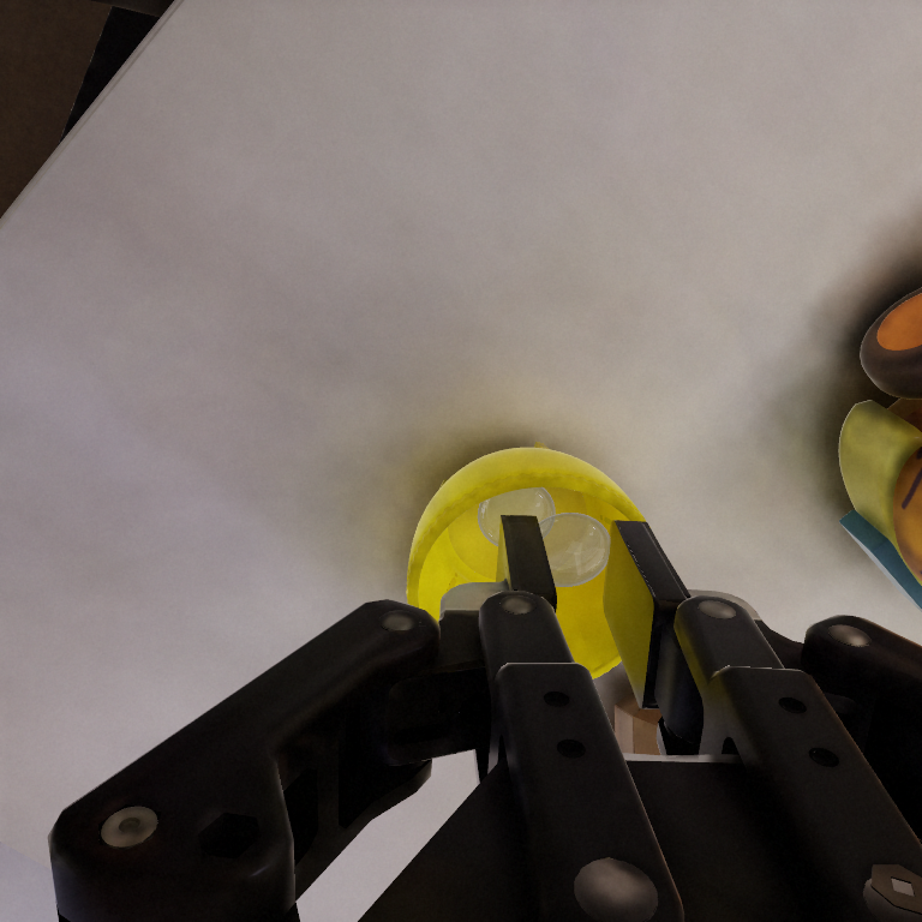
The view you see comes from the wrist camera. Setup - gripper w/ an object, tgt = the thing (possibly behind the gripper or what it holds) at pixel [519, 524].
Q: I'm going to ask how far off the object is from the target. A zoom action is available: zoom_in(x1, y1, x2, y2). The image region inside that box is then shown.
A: zoom_in(440, 360, 680, 600)
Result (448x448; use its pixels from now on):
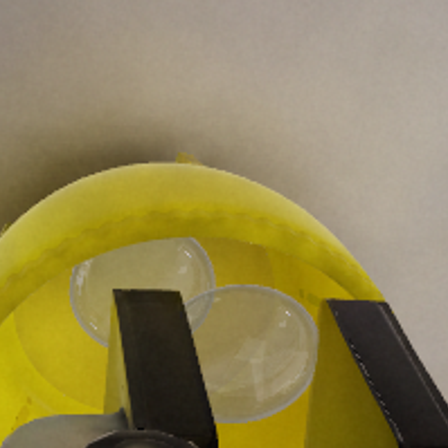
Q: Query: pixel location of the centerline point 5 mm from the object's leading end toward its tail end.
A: [238, 370]
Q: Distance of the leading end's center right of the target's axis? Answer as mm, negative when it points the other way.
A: 9
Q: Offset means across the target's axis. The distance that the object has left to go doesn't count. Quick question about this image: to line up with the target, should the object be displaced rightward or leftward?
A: It should be displaced leftward.
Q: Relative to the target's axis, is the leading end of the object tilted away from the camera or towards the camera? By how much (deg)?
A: 14° towards
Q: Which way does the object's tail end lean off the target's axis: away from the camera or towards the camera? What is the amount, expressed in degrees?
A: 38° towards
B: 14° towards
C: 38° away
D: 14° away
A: D
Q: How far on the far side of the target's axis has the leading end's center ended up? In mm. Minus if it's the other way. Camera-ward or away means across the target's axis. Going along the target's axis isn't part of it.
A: -8
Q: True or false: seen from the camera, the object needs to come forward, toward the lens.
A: False
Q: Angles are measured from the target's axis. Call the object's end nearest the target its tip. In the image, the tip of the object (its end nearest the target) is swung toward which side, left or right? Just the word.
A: right
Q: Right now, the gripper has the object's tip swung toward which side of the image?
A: Right
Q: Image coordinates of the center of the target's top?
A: [147, 305]
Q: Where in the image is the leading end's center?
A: [233, 338]
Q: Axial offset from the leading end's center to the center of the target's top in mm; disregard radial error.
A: 26 mm
